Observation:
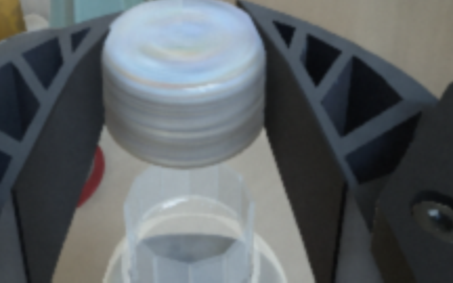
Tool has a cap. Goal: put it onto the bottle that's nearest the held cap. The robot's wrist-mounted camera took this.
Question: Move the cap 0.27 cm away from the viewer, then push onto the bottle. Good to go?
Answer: Not yet. That move goes the wrong way. Swing the cap's back end 4 deg away from the viewer, pivoting on its leading end. Shift the cap 0.27 cm toward the viewer. Then guide it straight on.
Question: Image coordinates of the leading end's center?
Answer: (184, 102)
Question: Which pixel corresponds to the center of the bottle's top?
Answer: (188, 203)
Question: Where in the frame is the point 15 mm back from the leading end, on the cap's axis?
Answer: (183, 53)
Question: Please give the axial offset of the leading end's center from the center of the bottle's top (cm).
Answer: 3.07 cm
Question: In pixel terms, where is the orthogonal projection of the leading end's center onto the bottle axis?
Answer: (185, 109)
